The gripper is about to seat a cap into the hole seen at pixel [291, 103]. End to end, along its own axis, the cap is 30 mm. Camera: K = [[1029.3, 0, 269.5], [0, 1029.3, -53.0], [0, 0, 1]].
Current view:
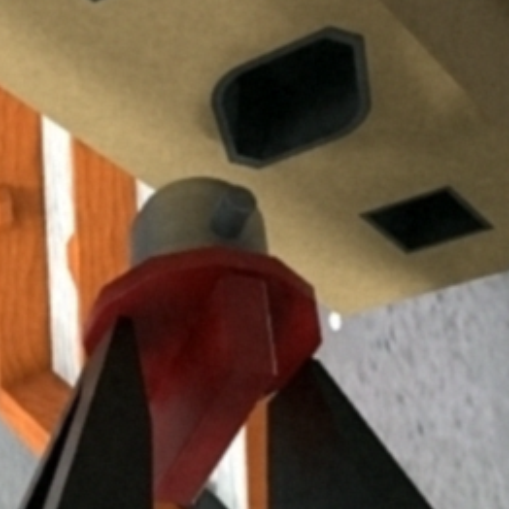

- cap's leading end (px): [196, 215]
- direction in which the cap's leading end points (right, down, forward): [-0.11, -0.55, 0.83]
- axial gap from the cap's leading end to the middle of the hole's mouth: 12.5 mm
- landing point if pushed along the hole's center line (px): [201, 131]

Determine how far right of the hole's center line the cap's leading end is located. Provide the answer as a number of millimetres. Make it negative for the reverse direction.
-11.8

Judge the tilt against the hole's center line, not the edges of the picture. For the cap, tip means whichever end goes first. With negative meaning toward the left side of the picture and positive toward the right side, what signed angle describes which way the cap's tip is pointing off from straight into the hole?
-6°

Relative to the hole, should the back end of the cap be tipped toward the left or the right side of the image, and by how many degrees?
Toward the left side, 6 degrees

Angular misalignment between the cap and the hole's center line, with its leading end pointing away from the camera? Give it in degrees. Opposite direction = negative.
14

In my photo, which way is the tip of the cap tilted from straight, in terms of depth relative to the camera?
Away from the camera

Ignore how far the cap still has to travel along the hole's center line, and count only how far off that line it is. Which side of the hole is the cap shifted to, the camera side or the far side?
The far side, 6.8 mm.

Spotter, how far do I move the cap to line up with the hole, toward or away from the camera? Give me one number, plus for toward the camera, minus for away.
+6.8 mm
